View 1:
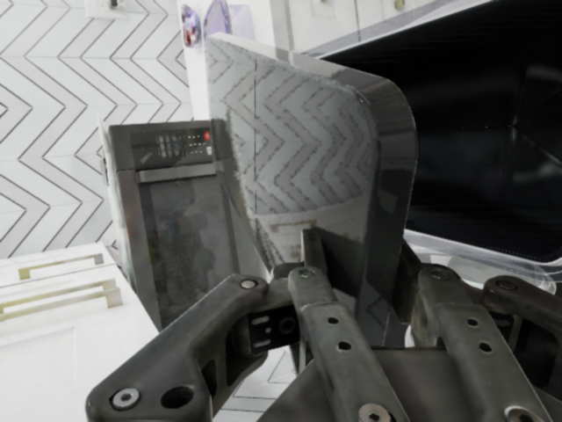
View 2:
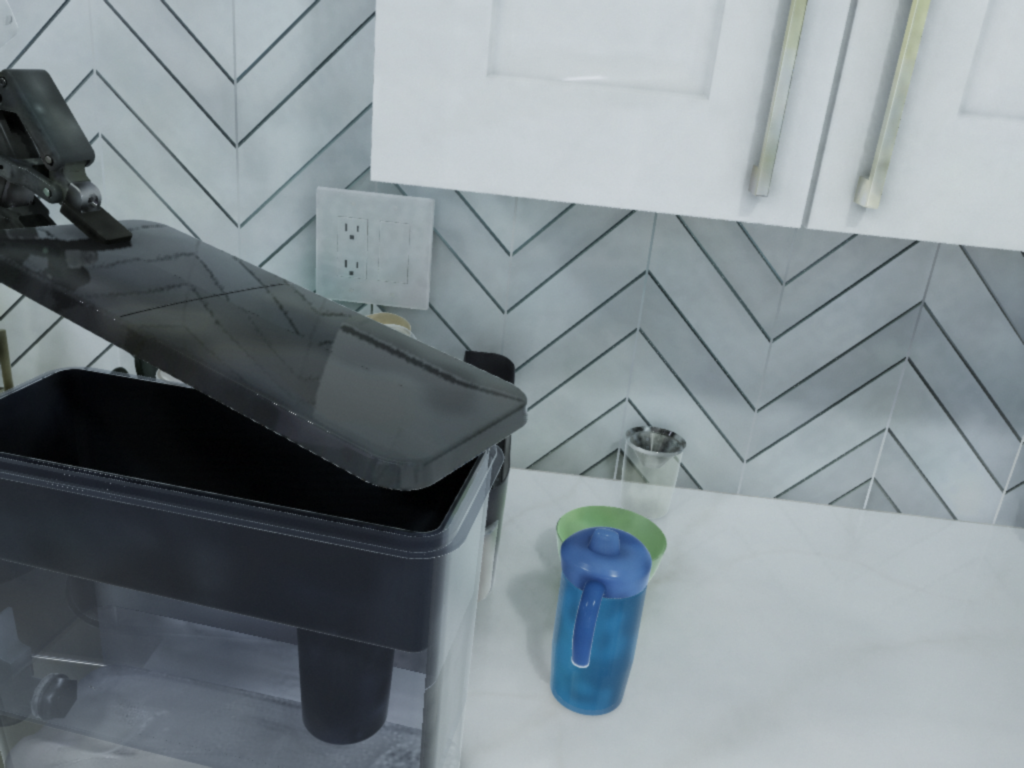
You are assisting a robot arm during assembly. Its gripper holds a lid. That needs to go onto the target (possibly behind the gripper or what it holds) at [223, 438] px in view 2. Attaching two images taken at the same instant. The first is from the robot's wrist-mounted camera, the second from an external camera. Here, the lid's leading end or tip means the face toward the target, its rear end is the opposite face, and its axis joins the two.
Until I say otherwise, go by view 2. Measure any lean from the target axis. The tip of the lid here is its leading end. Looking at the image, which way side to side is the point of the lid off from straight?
Left
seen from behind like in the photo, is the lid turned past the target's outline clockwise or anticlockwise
clockwise
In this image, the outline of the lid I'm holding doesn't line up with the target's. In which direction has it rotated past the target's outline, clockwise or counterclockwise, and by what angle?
Clockwise, 16°.
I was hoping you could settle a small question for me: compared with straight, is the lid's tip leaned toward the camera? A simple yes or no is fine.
No
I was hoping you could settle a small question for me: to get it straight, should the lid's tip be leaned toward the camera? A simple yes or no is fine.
Yes
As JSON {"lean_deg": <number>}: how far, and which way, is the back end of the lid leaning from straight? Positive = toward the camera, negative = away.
{"lean_deg": 4}
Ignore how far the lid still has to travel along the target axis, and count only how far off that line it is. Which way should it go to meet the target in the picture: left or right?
Left
